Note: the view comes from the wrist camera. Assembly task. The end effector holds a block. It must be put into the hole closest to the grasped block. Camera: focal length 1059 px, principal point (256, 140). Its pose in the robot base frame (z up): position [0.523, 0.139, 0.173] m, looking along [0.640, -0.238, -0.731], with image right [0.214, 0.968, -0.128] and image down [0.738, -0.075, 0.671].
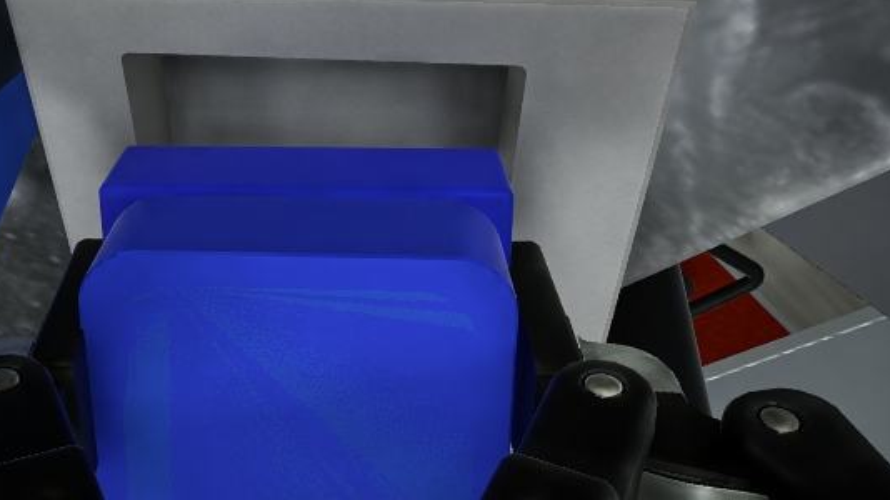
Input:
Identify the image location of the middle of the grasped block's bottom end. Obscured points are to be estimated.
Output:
(310, 314)
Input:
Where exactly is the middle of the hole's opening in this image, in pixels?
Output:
(321, 202)
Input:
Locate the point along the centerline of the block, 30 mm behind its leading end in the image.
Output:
(299, 411)
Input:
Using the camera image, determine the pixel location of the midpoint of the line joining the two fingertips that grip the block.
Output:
(306, 271)
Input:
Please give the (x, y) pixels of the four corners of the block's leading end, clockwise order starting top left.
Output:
(122, 144), (501, 148), (484, 472), (145, 458)
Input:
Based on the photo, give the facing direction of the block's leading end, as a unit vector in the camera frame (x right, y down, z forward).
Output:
[0.10, -0.33, 0.94]
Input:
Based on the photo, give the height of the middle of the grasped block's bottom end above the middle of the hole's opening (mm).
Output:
16 mm
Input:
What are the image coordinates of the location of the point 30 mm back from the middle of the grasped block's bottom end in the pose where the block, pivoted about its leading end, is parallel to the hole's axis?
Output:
(292, 466)
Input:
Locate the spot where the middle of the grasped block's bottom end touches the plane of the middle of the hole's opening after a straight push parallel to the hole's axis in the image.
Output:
(317, 249)
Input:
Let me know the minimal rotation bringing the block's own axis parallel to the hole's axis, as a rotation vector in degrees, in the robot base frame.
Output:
[6, 22, 0]
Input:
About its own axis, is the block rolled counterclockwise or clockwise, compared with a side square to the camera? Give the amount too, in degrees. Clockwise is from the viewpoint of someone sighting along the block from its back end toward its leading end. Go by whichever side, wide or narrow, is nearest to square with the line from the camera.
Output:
counterclockwise, 6 degrees
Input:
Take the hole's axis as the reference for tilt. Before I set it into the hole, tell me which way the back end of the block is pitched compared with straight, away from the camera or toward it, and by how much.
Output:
Toward the camera by 23°
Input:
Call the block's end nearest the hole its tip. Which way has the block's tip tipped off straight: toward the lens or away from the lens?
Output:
Away from the lens, by 23°.
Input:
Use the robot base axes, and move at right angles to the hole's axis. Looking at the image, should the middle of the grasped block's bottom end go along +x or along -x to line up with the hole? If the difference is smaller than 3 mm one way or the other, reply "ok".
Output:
-x
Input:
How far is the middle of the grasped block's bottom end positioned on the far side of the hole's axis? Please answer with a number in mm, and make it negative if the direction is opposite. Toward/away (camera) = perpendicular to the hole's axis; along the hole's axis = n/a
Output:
13
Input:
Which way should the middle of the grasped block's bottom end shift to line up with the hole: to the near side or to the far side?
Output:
near side
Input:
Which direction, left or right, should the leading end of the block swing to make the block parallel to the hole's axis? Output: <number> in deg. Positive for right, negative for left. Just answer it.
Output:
0
